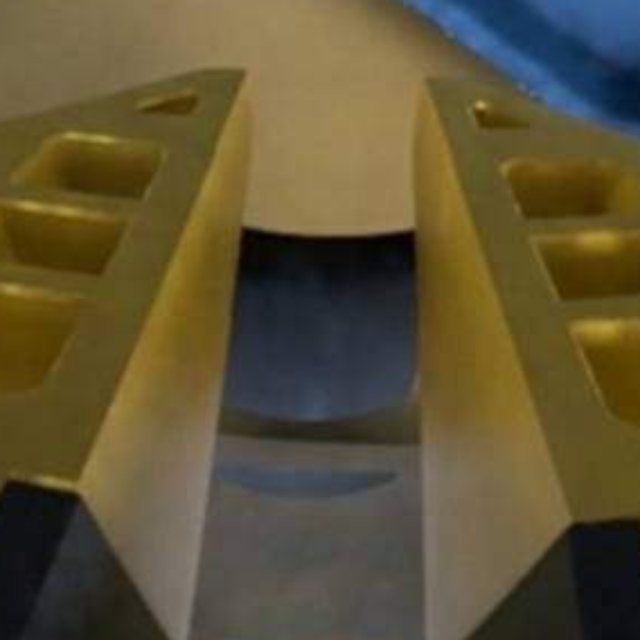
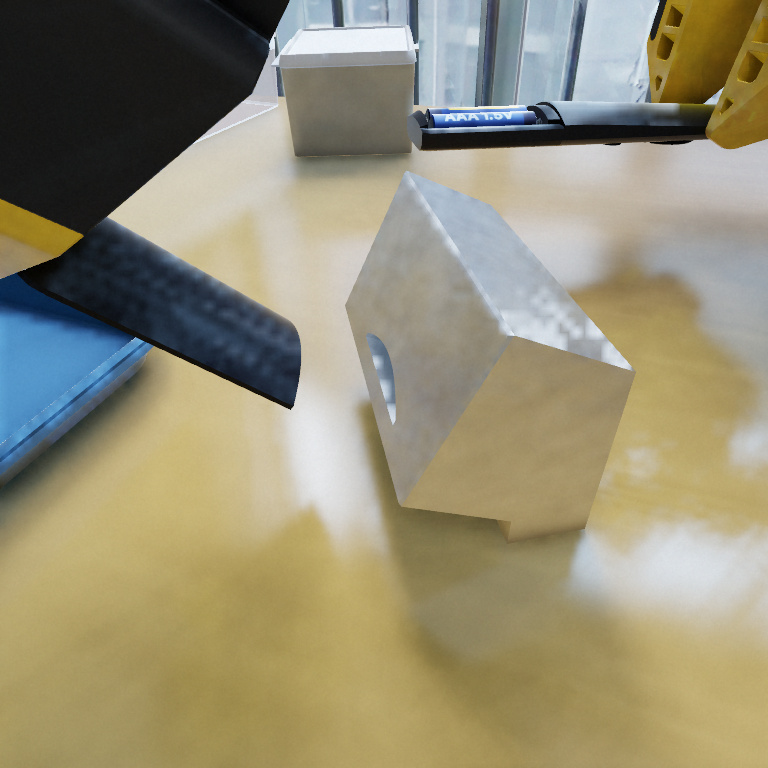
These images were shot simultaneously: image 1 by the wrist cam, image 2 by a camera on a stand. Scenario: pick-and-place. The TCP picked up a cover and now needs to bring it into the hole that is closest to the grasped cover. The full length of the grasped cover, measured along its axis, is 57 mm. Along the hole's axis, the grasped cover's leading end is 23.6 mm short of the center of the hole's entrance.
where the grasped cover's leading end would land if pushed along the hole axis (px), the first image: [293, 473]
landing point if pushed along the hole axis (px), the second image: [380, 373]

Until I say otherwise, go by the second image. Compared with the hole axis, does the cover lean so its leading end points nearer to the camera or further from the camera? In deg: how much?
further, 8°

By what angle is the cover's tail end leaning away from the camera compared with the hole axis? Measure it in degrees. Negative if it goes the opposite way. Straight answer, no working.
-8
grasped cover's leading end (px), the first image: [296, 403]
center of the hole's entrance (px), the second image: [383, 366]
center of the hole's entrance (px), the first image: [294, 482]
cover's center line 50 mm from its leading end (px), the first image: [305, 265]
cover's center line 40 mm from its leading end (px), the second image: [131, 266]
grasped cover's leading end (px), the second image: [293, 352]
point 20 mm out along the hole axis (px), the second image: [310, 348]

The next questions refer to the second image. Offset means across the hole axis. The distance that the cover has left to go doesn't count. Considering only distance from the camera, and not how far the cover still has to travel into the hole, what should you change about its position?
Move it closer to the camera

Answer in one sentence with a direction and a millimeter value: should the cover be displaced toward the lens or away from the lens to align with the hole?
It should be displaced 1 mm toward the lens.

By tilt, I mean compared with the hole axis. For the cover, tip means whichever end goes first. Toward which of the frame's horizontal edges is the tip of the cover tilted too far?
Toward the bottom edge

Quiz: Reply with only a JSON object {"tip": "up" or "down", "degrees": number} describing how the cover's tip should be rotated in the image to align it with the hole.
{"tip": "up", "degrees": 14}

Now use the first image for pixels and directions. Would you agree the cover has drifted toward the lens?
No

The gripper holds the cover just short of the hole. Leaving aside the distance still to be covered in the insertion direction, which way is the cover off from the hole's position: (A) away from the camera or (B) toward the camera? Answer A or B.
A
